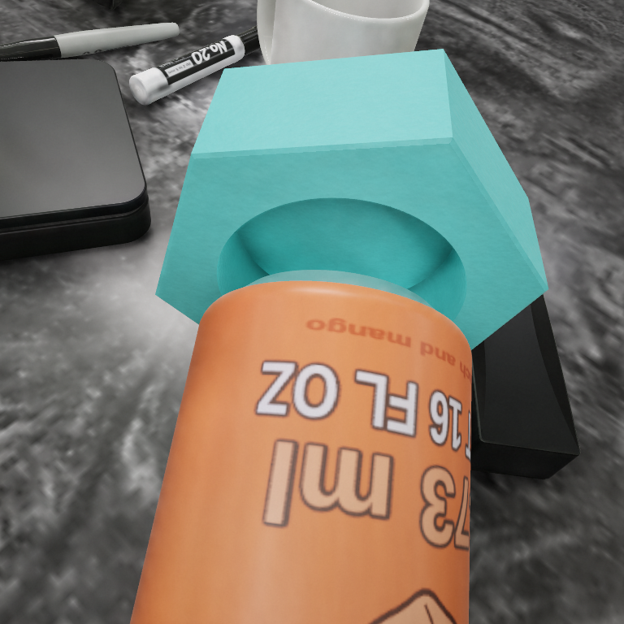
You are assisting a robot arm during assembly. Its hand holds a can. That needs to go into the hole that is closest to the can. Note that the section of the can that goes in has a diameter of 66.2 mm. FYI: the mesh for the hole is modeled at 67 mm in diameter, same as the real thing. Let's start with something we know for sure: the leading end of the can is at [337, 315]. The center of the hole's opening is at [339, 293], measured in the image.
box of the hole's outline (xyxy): [216, 197, 466, 359]
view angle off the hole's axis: 51°
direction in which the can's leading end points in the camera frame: [0.13, -0.91, 0.39]
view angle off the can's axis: 67°
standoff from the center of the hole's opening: 10 mm
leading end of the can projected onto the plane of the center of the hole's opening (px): [339, 285]
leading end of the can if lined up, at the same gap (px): [336, 323]
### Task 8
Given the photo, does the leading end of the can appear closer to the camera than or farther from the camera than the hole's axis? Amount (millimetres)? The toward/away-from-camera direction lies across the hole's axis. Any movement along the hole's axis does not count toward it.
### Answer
4 mm closer
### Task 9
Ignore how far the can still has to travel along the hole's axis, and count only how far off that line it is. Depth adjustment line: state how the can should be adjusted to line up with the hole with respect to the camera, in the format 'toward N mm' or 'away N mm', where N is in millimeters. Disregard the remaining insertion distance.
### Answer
away 4 mm
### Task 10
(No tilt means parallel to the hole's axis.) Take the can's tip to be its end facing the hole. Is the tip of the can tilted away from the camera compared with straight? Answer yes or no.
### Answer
no
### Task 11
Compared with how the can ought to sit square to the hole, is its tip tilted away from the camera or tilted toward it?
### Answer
Toward it
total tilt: 14°
